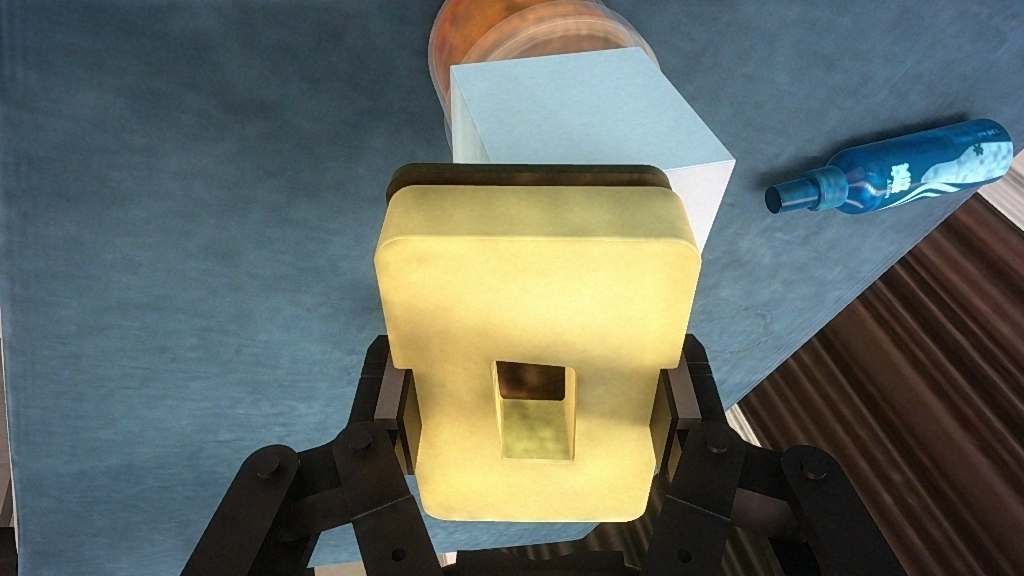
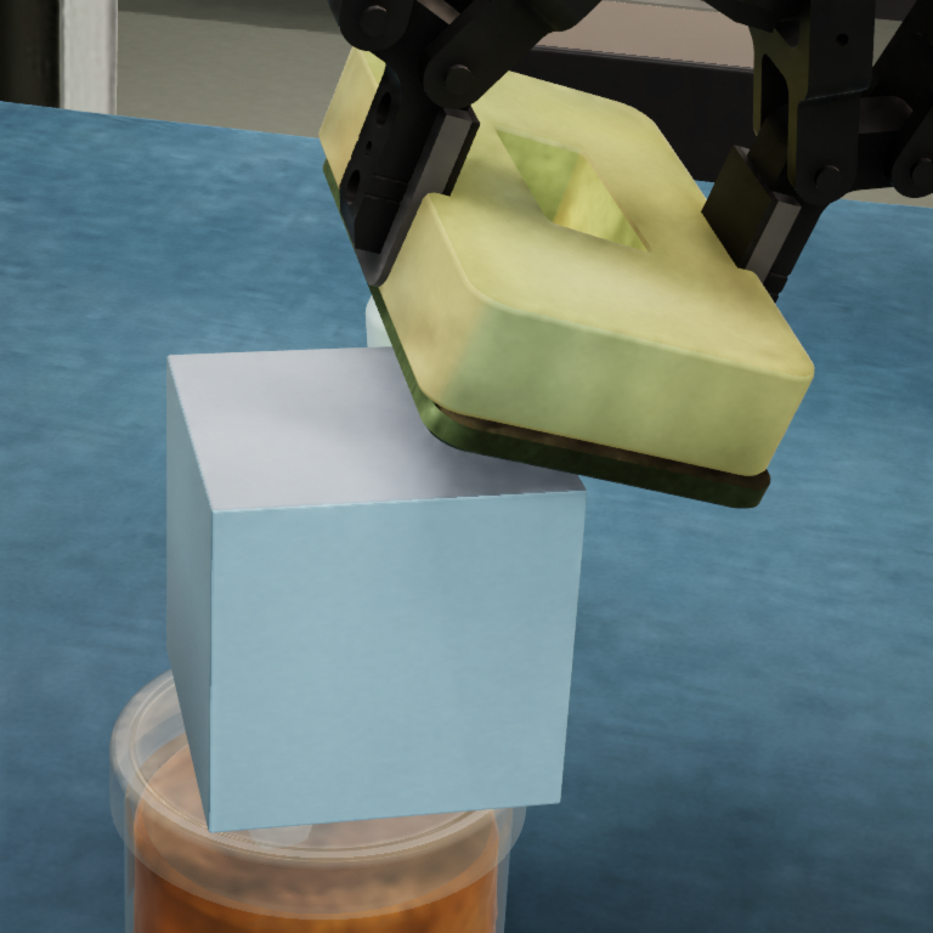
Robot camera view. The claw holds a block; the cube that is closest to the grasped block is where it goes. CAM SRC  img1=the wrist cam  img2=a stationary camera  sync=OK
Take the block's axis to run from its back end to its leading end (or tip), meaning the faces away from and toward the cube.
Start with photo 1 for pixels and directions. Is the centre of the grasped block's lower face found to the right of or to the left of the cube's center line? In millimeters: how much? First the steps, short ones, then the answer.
Leading end at (528, 328), cube at (606, 265)
Gap along the axis ≈ 17.6 mm
Pushed straight on, it lands at (512, 284)
Its miss has a component of 93.6 px left
Scale that way ≈ 3.21 px/mm
Offset = 93.6 / 3.21 = 29.2 mm
Answer: left, 29.2 mm

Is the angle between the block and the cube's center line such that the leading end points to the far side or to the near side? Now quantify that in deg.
far side, 14°

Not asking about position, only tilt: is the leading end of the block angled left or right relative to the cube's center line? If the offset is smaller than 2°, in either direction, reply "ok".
right

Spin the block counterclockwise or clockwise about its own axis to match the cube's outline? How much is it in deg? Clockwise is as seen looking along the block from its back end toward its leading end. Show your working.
Across its leading end, its midline runs from (412, 328) to (646, 327)
Matched to the cube, that would run from (411, 325) to (645, 330)
So it's rolled about 2° counterclockwise
Answer: clockwise, 2°

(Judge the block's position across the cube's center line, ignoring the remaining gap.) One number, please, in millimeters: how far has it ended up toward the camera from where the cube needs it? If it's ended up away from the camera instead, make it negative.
+10.4 mm

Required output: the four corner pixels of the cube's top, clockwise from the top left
(502, 194), (738, 158), (680, 315), (496, 352)

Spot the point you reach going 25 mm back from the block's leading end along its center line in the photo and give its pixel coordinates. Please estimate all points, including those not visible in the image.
(529, 394)

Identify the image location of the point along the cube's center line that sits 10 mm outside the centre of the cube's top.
(618, 287)

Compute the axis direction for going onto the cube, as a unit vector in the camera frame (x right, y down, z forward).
[-0.27, -0.72, 0.64]

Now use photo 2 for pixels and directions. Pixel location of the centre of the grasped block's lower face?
(526, 326)

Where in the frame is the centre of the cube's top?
(367, 418)

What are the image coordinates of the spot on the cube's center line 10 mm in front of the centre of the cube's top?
(369, 371)

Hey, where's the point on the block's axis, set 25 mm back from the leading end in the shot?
(575, 215)

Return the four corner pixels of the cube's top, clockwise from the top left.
(164, 353), (499, 340), (591, 490), (210, 511)

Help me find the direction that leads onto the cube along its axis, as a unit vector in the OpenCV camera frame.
[-0.06, 0.90, 0.44]

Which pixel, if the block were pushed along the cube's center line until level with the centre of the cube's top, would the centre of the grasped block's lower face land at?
(520, 408)
